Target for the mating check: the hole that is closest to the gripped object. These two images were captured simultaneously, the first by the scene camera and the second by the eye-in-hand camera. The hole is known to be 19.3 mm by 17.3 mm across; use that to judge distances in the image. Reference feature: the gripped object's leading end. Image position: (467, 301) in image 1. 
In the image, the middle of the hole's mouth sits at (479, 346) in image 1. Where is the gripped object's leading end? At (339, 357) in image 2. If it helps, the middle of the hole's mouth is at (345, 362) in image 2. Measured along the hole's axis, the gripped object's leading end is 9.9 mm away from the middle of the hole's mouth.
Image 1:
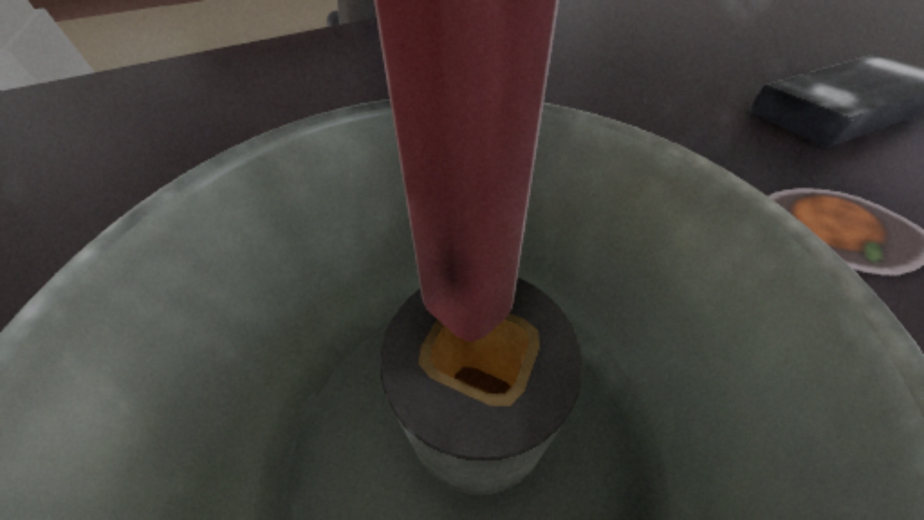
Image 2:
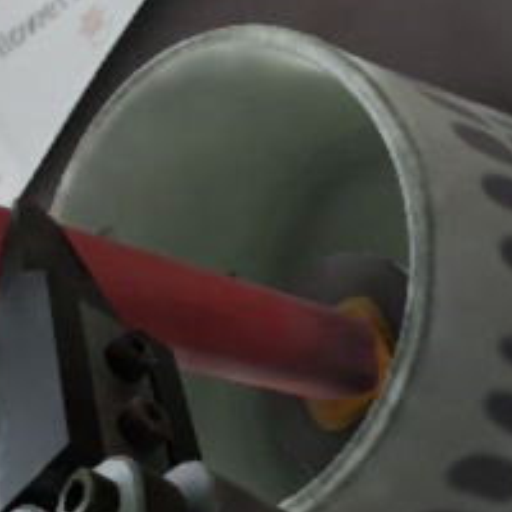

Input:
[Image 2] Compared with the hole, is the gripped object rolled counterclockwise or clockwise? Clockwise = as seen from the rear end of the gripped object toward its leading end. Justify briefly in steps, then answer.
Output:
Across its leading end, its midline runs from (334, 318) to (344, 397)
Matched to the hole, that would run from (323, 323) to (355, 393)
So it's rolled about 20° clockwise
Final answer: clockwise
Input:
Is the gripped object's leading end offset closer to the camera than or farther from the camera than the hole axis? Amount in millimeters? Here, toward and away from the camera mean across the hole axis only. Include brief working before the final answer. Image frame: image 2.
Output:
Image 2: leading end at (339, 357), hole at (345, 362)
Image 1: leading end at (467, 301), hole at (479, 346)
Let g be the gap along the axis, d the offset away from image 2's camera, and s the offset downward in image 2
s ≈ -0.4 mm
In image 2 it looks 1.2 mm out along the axis: 0.59 g + 0.81 d = 1.2
In image 1 it looks 8.9 mm out along the axis: 0.44 g - 0.81 d + 0.39 s = 8.9
Solving: g = 10.0 mm, d = -5.8 mm
Final answer: closer, 5.8 mm
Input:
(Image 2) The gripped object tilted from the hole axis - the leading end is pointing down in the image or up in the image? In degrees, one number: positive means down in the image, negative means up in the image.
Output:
-2
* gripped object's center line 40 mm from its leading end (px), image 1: (465, 105)
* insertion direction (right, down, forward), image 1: [0.03, 0.65, 0.76]
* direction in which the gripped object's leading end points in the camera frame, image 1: [0.02, 0.69, 0.72]
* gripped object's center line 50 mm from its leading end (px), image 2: (168, 312)
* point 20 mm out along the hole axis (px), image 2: (282, 341)
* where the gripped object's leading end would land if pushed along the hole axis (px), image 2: (369, 367)
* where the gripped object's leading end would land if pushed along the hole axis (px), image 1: (467, 325)
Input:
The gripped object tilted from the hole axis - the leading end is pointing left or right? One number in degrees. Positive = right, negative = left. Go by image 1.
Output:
0
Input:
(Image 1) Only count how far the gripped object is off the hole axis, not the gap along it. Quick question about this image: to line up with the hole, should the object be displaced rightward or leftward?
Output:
It should be displaced rightward.
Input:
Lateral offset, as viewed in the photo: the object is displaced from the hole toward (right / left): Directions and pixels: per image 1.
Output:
Left
